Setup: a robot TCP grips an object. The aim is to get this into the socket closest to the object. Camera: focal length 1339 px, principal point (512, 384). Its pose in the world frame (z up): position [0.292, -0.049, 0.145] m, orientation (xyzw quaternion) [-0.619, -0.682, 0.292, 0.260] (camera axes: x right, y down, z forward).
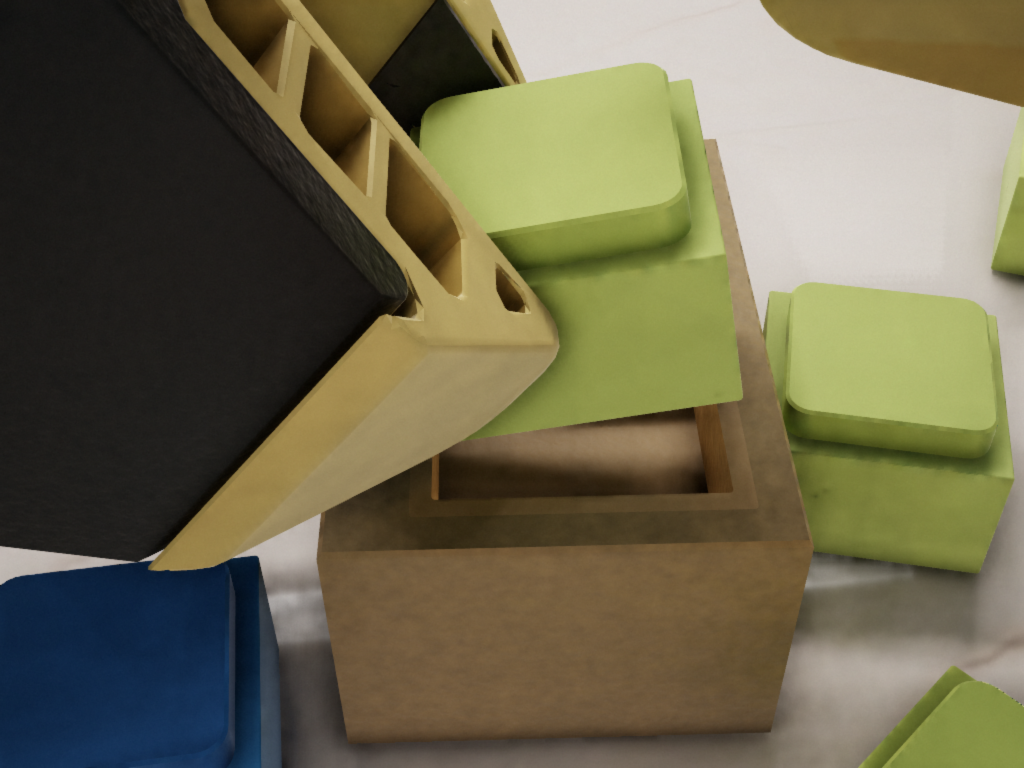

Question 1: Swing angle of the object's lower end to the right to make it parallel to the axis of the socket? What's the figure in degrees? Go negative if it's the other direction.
-11
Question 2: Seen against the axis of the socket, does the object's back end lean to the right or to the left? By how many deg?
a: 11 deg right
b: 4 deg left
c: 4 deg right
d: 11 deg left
d
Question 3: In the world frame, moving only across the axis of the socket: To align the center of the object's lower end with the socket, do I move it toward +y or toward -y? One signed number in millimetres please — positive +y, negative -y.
-0.7
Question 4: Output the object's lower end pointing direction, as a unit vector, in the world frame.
[-0.01, 0.19, -0.98]
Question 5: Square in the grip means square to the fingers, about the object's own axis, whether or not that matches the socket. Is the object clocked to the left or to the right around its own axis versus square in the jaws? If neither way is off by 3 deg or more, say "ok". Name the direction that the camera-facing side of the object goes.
ok
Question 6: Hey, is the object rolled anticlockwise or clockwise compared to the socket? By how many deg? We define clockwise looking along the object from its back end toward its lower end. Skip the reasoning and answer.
1 deg clockwise
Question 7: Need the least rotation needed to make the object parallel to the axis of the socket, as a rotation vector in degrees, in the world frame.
[-11, 0, 0]
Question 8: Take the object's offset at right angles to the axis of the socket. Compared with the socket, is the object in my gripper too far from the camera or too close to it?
It's too far from the camera.
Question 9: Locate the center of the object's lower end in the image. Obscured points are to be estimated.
(582, 323)
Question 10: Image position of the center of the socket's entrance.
(573, 390)
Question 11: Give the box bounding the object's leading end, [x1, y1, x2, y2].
[440, 215, 743, 445]
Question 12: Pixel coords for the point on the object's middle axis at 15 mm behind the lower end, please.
(559, 216)
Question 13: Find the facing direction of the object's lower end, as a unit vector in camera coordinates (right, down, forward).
[0.20, 0.71, 0.67]
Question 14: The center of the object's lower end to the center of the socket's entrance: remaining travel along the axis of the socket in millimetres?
8.8 mm
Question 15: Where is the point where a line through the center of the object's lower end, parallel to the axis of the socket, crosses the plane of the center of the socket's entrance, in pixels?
(580, 379)
